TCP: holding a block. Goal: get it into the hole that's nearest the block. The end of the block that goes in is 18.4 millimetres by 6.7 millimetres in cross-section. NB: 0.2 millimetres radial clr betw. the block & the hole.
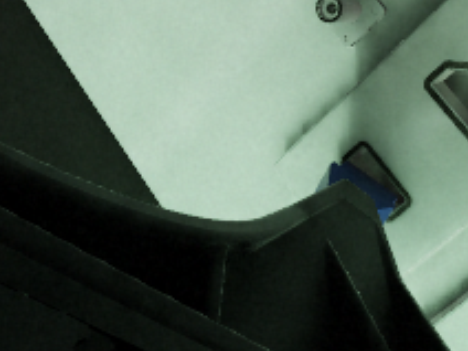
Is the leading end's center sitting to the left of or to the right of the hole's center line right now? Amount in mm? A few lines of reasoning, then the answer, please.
Leading end at (367, 187), hole at (375, 181)
Gap along the axis ≈ 1.3 mm
Pushed straight in, it lands at (368, 186)
Its miss has a component of 6.6 px left
Scale that way ≈ 3.19 px/mm
Offset = 6.6 / 3.19 = 2.1 mm
=> 2.1 mm left

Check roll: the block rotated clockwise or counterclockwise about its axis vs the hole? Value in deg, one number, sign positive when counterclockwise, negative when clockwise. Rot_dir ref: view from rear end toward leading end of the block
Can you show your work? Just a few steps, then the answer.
Across its leading end, its midline runs from (341, 169) to (393, 205)
Matched to the hole, that would run from (346, 162) to (387, 212)
So it's rolled about 17° counterclockwise
=> 17
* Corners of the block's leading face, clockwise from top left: (346, 160), (398, 196), (387, 214), (336, 178)
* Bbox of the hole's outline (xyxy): [346, 147, 404, 215]
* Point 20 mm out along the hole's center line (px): (347, 198)
